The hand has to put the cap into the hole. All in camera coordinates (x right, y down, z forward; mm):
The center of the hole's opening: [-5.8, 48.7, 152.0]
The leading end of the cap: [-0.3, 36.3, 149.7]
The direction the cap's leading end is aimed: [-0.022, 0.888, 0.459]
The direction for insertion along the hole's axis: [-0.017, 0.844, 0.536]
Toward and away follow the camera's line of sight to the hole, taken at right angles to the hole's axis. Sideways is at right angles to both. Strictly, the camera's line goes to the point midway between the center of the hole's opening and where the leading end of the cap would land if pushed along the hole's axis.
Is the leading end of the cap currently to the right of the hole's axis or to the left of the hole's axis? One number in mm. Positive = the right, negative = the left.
+5.3

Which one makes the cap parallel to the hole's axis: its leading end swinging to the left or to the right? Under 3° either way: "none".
none

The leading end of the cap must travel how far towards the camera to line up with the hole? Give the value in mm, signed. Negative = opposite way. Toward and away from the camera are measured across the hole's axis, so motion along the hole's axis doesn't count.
+4.7

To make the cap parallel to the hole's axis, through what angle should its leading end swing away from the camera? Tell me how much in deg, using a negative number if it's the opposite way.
+5
